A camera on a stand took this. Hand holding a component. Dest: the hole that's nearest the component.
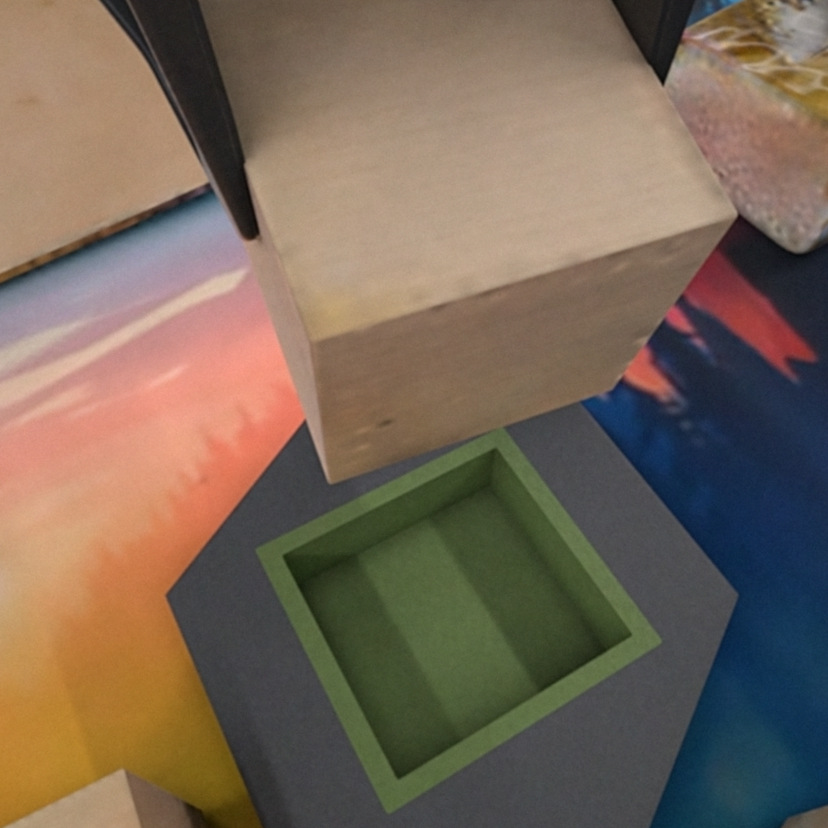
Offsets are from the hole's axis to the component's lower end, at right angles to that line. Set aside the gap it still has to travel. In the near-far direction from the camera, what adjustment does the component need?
Move it nearer the camera.
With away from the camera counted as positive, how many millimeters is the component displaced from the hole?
41 mm
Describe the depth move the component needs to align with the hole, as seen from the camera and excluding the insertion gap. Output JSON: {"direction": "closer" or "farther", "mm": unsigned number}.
{"direction": "closer", "mm": 41}
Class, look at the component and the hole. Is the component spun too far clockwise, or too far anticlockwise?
clockwise
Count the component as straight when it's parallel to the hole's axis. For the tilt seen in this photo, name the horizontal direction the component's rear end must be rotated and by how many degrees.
Left, 5°
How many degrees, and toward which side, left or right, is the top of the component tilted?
5 degrees, right
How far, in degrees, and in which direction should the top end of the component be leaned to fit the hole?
5° to the left
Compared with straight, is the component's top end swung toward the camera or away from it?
The top end is swung toward the camera.
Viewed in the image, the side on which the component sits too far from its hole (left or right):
Left
